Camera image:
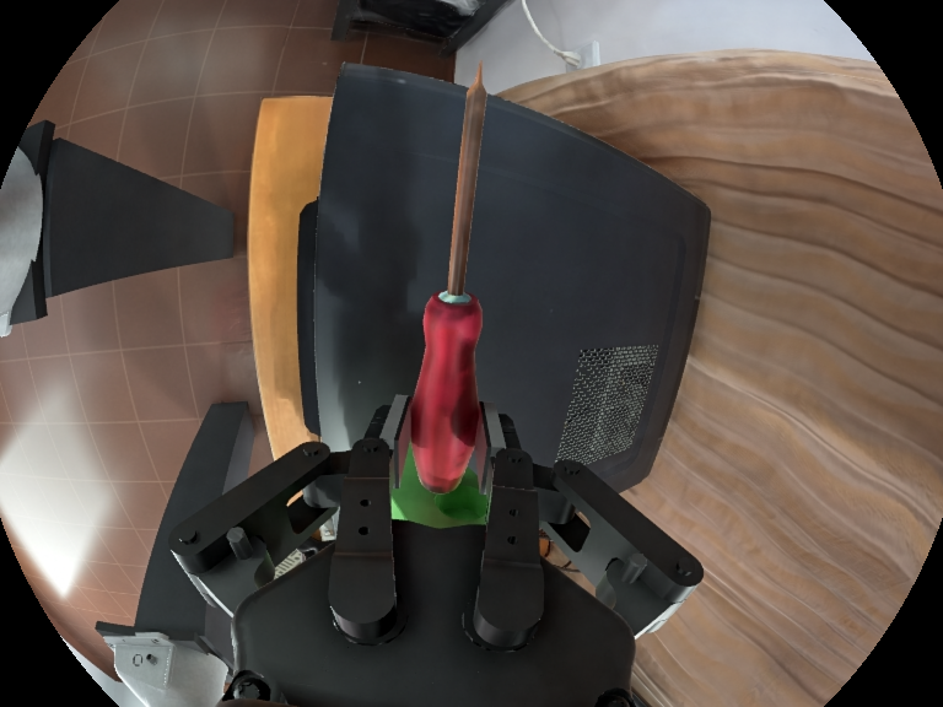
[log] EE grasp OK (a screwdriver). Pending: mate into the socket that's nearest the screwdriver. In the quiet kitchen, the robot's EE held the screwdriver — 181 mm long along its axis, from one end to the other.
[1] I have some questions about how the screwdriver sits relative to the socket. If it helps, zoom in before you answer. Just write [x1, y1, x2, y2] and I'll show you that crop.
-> [330, 310, 620, 600]
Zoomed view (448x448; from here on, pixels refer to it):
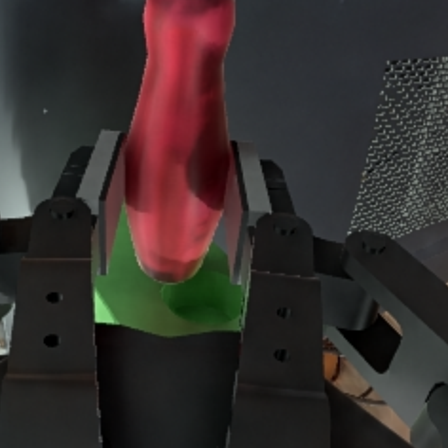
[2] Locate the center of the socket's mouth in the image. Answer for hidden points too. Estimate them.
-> (204, 295)
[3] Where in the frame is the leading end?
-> (169, 266)
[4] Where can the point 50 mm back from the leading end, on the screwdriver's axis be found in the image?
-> (177, 150)
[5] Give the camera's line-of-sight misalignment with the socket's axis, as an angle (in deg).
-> 50°
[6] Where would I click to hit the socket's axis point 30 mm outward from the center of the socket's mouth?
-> (216, 219)
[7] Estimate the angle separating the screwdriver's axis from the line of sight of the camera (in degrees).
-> 39°
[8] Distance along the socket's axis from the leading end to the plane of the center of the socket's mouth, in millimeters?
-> 4.8 mm
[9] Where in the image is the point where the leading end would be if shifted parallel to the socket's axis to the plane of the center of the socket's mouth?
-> (167, 277)
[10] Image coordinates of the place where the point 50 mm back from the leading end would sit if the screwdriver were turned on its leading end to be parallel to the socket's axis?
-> (184, 129)
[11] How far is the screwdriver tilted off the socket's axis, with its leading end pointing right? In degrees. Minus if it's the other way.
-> 1
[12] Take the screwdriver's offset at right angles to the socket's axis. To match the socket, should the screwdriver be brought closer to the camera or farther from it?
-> Closer
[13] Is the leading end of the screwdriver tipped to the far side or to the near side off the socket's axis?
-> far side
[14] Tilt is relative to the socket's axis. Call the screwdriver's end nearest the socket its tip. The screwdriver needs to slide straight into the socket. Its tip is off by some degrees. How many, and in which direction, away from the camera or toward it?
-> 14 degrees, away from the camera.
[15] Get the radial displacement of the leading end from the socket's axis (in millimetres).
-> 14.5 mm
